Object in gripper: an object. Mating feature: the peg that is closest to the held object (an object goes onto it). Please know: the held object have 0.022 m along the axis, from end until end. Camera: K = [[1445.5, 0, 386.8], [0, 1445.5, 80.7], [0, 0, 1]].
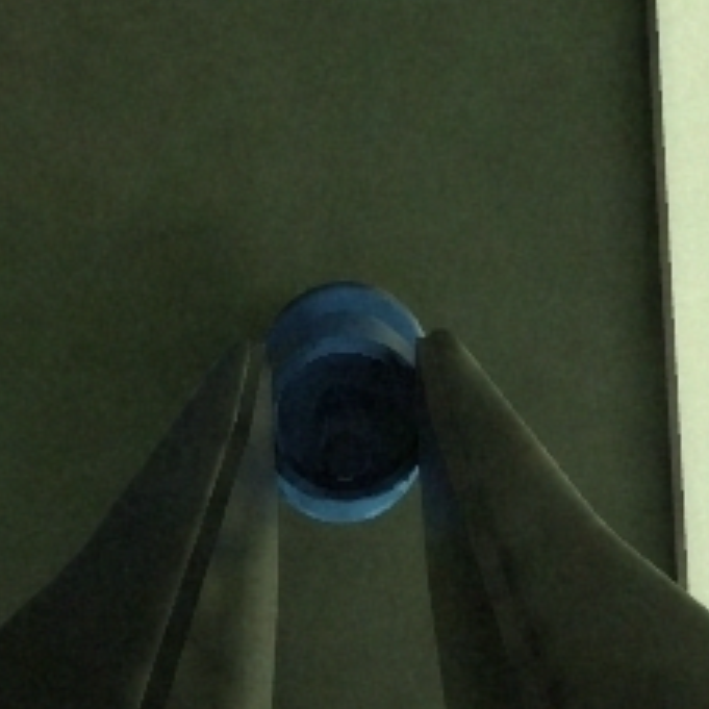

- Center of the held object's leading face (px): (344, 361)
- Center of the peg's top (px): (342, 438)
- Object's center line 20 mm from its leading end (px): (346, 446)
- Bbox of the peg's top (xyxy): [259, 355, 424, 523]
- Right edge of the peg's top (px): (425, 438)
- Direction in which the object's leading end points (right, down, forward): [-0.03, -0.12, 0.99]
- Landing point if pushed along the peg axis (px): (342, 347)
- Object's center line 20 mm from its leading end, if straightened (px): (348, 384)
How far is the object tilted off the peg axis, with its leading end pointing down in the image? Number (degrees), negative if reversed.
-13
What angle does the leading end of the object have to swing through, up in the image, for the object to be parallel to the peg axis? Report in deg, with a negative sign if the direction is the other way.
-13
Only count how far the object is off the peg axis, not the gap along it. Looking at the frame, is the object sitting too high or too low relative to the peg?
Too high
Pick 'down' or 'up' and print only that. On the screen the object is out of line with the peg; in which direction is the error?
up
